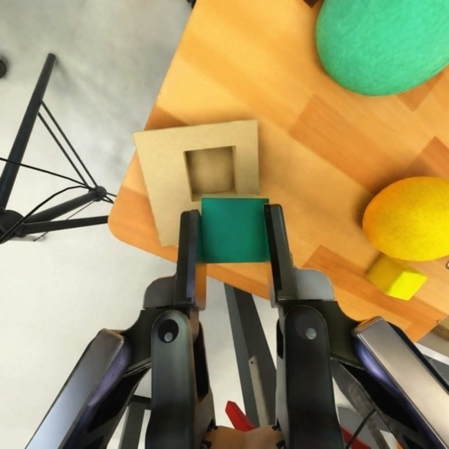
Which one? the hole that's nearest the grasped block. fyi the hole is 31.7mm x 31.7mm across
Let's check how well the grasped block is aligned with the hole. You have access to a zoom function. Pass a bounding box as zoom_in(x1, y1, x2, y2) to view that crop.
zoom_in(150, 100, 320, 270)
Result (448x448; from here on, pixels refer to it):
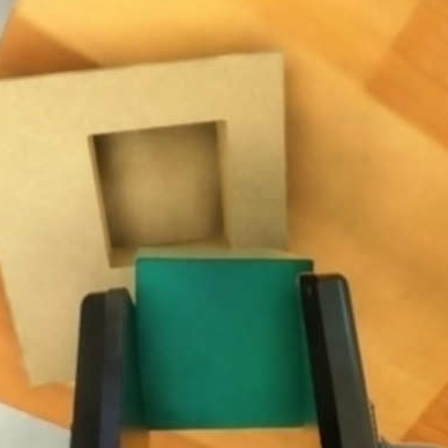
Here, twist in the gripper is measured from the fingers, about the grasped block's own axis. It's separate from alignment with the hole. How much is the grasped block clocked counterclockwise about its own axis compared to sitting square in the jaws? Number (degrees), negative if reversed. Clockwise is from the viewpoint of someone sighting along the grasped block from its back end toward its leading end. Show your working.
Across its leading end, its midline runs from (137, 315) to (271, 315)
Square in the fingers, that would run from (137, 323) to (271, 308)
So it's rolled about 6° clockwise
Answer: -6
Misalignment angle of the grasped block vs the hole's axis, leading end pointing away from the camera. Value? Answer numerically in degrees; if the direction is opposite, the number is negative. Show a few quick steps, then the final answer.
Leading end at (205, 315)
20 mm back along its center line: (217, 335)
If it were straight, that would be at (219, 358)
The difference has a component of 20.9 px towards the camera
At about 4.86 px/mm, that's 20.9 / 4.86 = 4.3 mm
Its back end leans asin(4.3 / 20) = 12° that way, so its leading end points away from the camera
Answer: 12
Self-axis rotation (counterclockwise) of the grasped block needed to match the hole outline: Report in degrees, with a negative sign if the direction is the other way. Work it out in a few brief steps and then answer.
Across its leading end, its midline runs from (137, 315) to (271, 315)
Matched to the hole, that would run from (138, 324) to (271, 306)
So it's rolled about 8° clockwise
Answer: 8
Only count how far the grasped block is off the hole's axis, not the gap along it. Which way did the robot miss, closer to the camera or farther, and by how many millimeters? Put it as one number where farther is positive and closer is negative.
+21.9 mm
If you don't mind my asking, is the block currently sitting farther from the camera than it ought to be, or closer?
farther
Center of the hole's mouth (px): (165, 197)
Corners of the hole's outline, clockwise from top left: (86, 134), (226, 118), (235, 253), (109, 269)
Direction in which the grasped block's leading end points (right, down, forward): [-0.09, -0.20, 0.98]
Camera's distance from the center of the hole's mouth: 13.7 cm
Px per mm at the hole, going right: 4.2
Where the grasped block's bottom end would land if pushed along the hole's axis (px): (193, 279)
